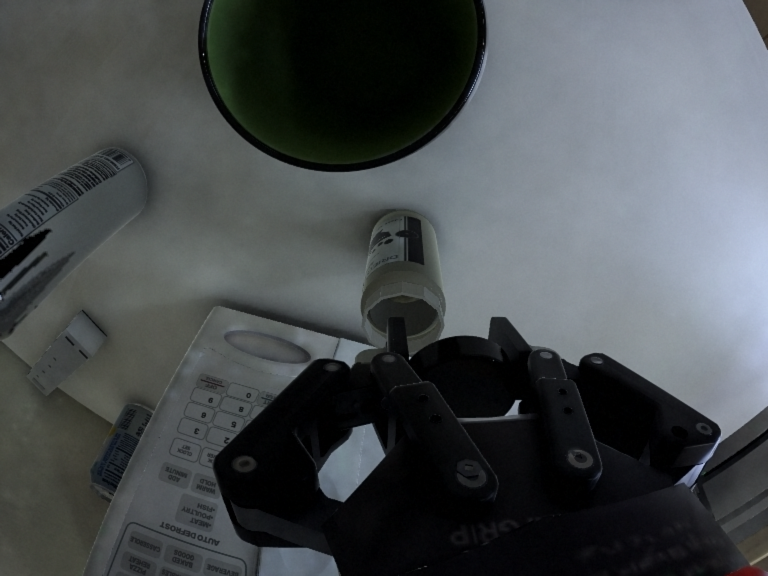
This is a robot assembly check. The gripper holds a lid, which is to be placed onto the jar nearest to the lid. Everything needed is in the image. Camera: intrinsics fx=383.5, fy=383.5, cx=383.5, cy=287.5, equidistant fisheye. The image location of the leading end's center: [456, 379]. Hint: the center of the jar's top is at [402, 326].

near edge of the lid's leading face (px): [456, 335]
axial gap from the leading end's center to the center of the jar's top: 36 mm
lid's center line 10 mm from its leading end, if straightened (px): [458, 399]
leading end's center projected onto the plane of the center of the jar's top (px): [449, 322]

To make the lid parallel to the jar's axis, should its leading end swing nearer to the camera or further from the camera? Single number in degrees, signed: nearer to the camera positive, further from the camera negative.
+4

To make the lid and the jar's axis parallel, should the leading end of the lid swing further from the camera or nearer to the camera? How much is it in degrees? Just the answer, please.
nearer, 4°

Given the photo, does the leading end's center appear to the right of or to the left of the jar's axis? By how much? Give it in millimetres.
right, 22 mm

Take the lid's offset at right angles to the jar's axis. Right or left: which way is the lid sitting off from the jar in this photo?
right

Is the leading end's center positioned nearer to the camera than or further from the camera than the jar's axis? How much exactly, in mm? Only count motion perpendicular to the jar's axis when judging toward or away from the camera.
nearer, 1 mm

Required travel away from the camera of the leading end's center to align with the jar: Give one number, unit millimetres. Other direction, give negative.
+1

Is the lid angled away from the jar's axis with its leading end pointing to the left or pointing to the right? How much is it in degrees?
left, 4°

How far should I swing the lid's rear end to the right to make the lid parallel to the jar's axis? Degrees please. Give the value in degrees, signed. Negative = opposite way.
-4
